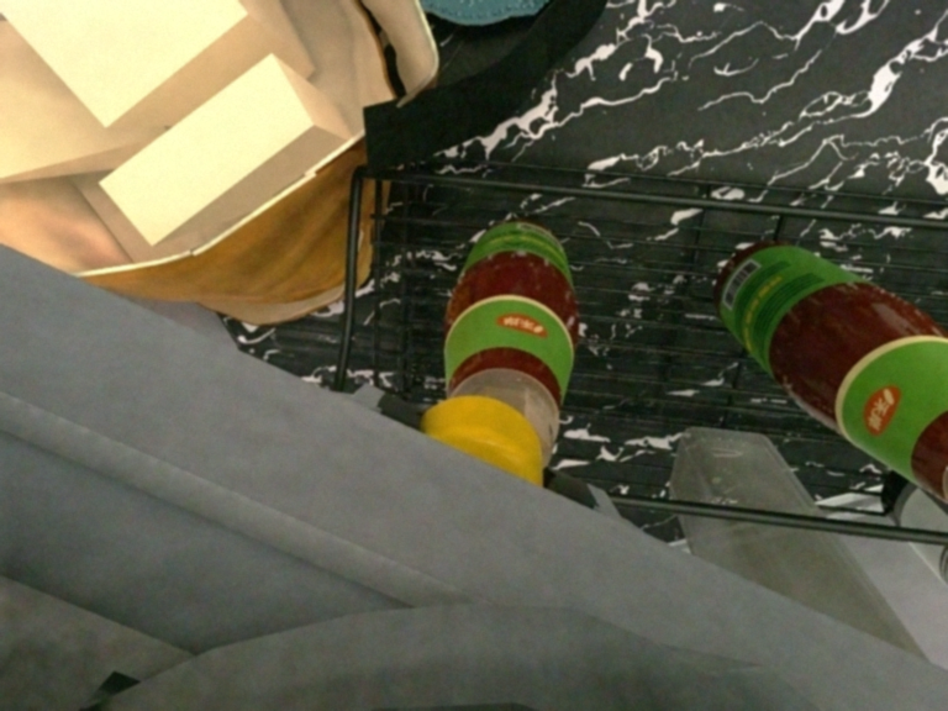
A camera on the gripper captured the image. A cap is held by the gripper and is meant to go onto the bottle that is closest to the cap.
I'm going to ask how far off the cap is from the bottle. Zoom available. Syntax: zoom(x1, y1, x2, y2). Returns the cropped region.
zoom(340, 320, 570, 550)
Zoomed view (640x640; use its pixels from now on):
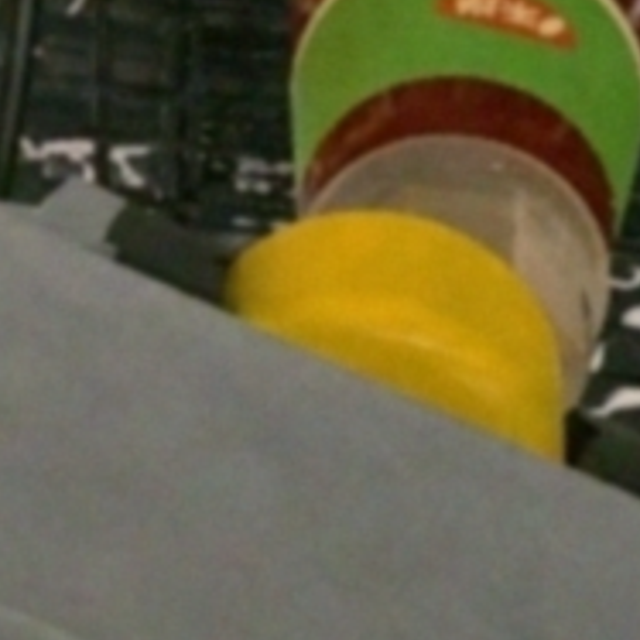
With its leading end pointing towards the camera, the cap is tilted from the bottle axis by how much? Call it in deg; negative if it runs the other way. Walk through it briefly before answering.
Leading end at (375, 376)
10 mm back along its center line: (362, 443)
If it were straight, that would be at (362, 445)
The difference has a component of 1.8 px towards the camera
At about 10.73 px/mm, that's 1.8 / 10.73 = 0.2 mm
Its tail end leans asin(0.2 / 10) = 1° that way, so its leading end points away from the camera
Answer: -1
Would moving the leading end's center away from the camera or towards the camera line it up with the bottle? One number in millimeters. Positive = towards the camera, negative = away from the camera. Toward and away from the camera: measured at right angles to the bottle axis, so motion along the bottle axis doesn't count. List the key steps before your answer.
Leading end at (375, 376), bottle at (438, 385)
Gap along the axis ≈ 2.7 mm
Pushed straight on, it lands at (378, 358)
Its miss has a component of 17.6 px towards the camera
Scale that way ≈ 10.02 px/mm
Offset = 17.6 / 10.02 = 1.8 mm
Answer: -1.8
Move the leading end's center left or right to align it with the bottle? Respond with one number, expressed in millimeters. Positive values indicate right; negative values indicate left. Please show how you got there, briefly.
Leading end at (375, 376), bottle at (438, 385)
Gap along the axis ≈ 2.7 mm
Pushed straight on, it lands at (378, 358)
Its miss has a component of 63.8 px left
Scale that way ≈ 11.72 px/mm
Offset = 63.8 / 11.72 = 5.4 mm
Answer: 5.4
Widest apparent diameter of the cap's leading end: 371 px
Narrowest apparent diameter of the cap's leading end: 318 px
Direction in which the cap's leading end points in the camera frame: [0.10, -0.37, 0.93]
